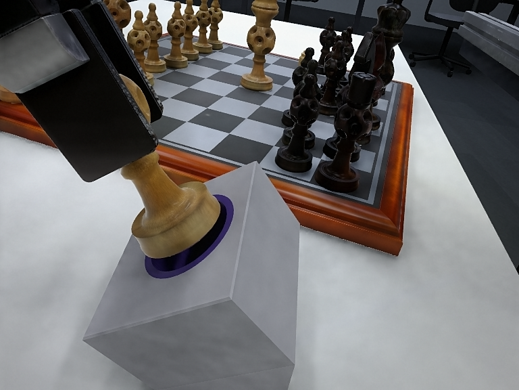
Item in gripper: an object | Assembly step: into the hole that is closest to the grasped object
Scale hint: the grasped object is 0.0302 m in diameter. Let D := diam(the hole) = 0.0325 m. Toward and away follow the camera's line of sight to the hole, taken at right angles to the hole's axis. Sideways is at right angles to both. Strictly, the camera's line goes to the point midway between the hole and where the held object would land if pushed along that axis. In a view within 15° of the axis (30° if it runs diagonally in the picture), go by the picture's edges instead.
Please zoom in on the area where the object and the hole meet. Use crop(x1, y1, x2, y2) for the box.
crop(90, 140, 290, 340)
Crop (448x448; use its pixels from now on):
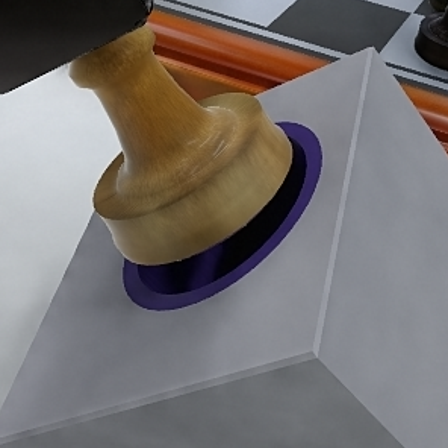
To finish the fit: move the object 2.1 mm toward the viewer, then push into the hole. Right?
No. That move goes the wrong way. Swing the object's rear end 7° to the left, pivoting on its leading end. Shift the object 2.1 mm away from the viewer. Then push it straight in.
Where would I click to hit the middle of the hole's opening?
(220, 209)
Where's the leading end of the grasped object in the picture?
(208, 197)
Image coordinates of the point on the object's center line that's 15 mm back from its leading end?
(156, 122)
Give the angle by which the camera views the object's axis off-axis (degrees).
63°
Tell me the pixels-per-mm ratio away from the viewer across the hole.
3.1
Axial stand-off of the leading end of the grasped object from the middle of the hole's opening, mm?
4.2 mm
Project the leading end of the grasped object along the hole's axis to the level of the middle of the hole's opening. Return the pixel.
(224, 214)
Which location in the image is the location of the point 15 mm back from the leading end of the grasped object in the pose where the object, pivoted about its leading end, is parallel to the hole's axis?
(146, 130)
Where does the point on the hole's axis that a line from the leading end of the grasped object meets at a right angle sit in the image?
(204, 192)
